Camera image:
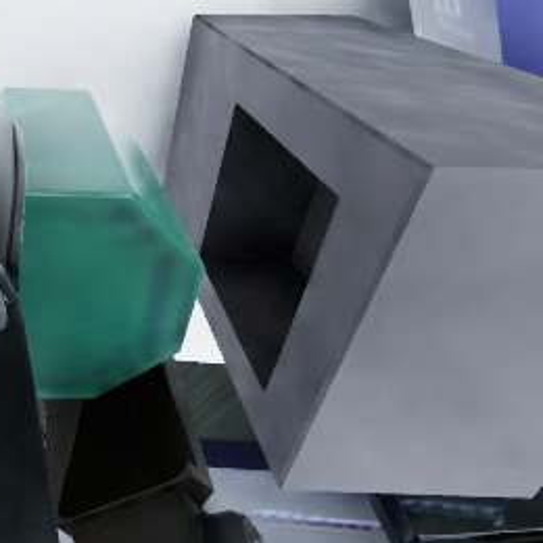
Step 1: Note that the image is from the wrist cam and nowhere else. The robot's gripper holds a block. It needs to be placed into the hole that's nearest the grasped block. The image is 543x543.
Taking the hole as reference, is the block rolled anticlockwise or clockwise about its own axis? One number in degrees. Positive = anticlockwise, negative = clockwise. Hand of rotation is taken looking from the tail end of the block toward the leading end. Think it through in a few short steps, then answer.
Across its leading end, its midline runs from [147, 275] to [168, 186]
Matched to the hole, that would run from [148, 276] to [167, 185]
So it's rolled about 1° clockwise
Answer: -1

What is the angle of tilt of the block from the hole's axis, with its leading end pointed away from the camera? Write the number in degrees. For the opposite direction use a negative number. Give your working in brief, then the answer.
If it were straight, the block would be seen about 76° from end-on
It's seen about 72° from end-on
Its tail end leans 76 - 72 = 4° nearer to the camera, so its leading end points further from the camera
Answer: 4

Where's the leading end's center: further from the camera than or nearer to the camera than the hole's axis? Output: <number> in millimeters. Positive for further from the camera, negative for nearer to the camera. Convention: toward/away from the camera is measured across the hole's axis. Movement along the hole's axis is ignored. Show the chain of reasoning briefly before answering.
Leading end at [157, 233], hole at [249, 236]
Gap along the axis ≈ 21.4 mm
Pushed straight in, it lands at [284, 236]
Its miss has a component of 35.0 px nearer to the camera
Scale that way ≈ 2.56 px/mm
Offset = 35.0 / 2.56 = 13.7 mm
Answer: -13.7

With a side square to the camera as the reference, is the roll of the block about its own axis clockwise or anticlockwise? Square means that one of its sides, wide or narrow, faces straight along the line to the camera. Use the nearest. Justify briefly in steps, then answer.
Across its leading end, its midline runs from [147, 275] to [168, 186]
Square to the camera, that would run from [156, 286] to [158, 180]
So it's rolled about 33° clockwise
Answer: Clockwise
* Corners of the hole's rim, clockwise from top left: [235, 100], [340, 198], [264, 394], [198, 257]
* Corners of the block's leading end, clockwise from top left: [140, 137], [210, 260], [179, 360], [125, 217]
